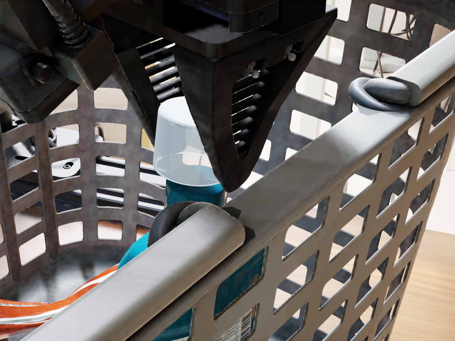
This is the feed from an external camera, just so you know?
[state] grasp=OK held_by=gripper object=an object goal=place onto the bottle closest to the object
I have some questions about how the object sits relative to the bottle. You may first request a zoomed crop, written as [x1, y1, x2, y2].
[110, 100, 240, 230]
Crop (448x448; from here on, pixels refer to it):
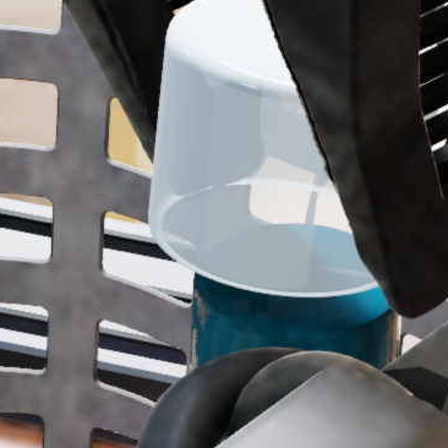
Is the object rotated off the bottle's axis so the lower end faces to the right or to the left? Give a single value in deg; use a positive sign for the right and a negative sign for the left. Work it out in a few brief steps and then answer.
Lower end at (281, 236)
10 mm back along its center line: (291, 163)
If it were straight, that would be at (283, 166)
The difference has a component of 7.0 px to the right
At about 8.24 px/mm, that's 7.0 / 8.24 = 0.8 mm
Its tail end leans asin(0.8 / 10) = 5° that way, so its lower end points to the left
Final answer: -5
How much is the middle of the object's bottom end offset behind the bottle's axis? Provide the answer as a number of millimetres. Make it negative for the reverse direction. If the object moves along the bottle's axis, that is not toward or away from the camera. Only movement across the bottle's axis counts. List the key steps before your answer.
Lower end at (281, 236), bottle at (298, 270)
Gap along the axis ≈ 5.0 mm
Pushed straight on, it lands at (280, 271)
Its miss has a component of 1.5 px toward the viewer
Scale that way ≈ 4.24 px/mm
Offset = 1.5 / 4.24 = 0.4 mm
Final answer: -0.4
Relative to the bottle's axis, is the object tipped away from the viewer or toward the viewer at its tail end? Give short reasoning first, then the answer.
If it were straight, the object would be seen about 59° from end-on
It's seen about 64° from end-on
Its tail end leans 64 - 59 = 5° away from the viewer, so its lower end points toward the viewer
Final answer: Away
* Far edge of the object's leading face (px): (282, 180)
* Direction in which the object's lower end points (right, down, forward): [-0.13, 0.89, 0.43]
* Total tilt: 7°
